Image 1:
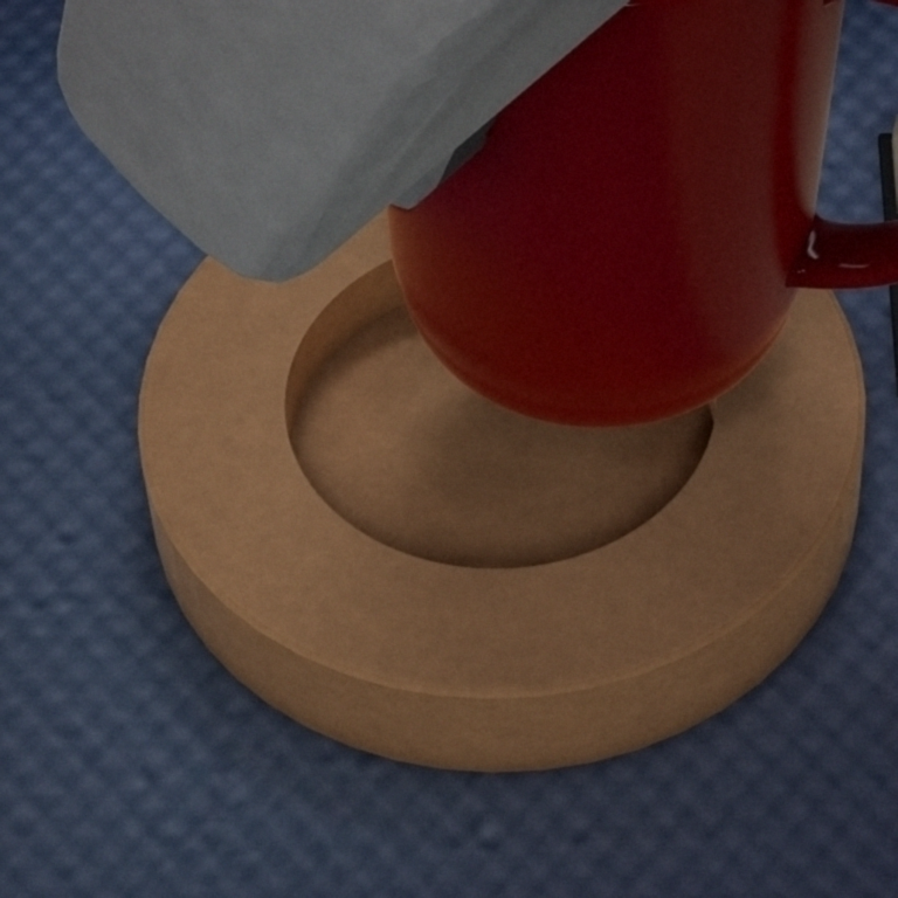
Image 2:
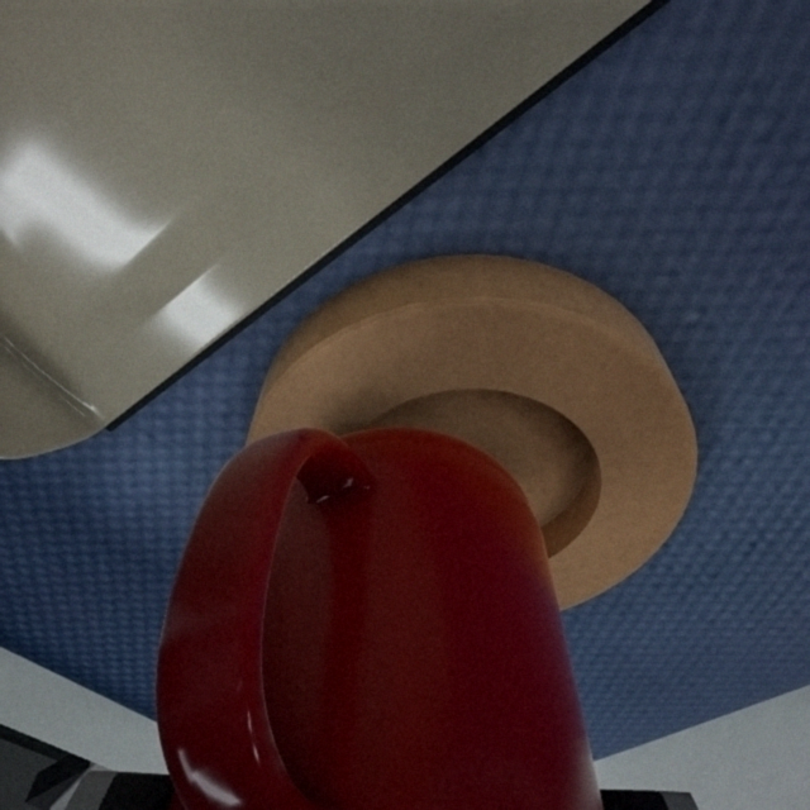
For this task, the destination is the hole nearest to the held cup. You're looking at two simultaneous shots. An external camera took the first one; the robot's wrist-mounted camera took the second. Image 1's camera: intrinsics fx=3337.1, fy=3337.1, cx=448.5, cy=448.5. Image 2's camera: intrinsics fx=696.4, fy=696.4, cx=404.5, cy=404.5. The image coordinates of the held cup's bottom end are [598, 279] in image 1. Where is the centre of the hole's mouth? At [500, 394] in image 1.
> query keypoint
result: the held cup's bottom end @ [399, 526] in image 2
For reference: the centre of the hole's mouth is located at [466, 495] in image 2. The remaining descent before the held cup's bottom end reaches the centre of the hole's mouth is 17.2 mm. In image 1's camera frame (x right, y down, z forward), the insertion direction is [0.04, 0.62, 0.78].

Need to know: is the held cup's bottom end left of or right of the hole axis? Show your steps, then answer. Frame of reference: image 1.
Leading end at [598, 279], hole at [500, 394]
Gap along the axis ≈ 17.2 mm
Pushed straight in, it lands at [598, 349]
Its miss has a component of 100.2 px right
Scale that way ≈ 6.2 px/mm
Offset = 100.2 / 6.2 = 16.2 mm
Answer: Right
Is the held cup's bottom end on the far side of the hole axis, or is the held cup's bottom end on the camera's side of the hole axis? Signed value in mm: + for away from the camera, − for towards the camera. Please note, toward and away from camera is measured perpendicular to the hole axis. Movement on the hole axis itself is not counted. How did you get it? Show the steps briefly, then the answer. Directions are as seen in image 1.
Image 1: leading end at [598, 279], hole at [500, 394]
Image 2: leading end at [399, 526], hole at [466, 495]
Let g be the gap along the axis, d the offset away from image 1's camera, and s the offset to the right in image 1
s ≈ 16.2 mm
In image 1 it looks 17.4 mm out along the axis: 0.63 g + 0.77 d - 0.02 s = 17.4
In image 2 it looks -16.4 mm across the axis (right is positive): -0.83 d - 0.56 s = -16.4
Solving: g = 17.3 mm, d = 8.8 mm
Answer: 8.8
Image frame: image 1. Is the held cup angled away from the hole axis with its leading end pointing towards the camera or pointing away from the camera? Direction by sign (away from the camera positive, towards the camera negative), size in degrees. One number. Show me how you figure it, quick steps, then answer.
If it were straight, the held cup would be seen about 41° from end-on
It's seen about 41° from end-on
Its tail end leans 41 - 41 = 0°
Answer: 0
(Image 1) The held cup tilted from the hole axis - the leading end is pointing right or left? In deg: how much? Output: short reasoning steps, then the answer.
Leading end at [598, 279]
50 mm back along its center line: [604, 57]
If it were straight, that would be at [595, 54]
The difference has a component of 8.9 px right
At about 6.84 px/mm, that's 8.9 / 6.84 = 1.3 mm
Its tail end leans asin(1.3 / 50) = 1° that way, so its leading end points left
Answer: Left, 1°
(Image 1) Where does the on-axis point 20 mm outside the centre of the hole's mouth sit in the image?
[496, 313]
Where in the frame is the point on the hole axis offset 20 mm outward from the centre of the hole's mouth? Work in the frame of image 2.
[471, 555]
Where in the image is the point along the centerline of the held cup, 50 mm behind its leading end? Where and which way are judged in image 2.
[391, 729]
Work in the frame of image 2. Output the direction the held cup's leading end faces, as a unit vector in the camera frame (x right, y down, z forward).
[0.02, -0.59, 0.81]
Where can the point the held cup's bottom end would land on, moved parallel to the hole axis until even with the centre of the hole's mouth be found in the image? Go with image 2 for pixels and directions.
[401, 476]
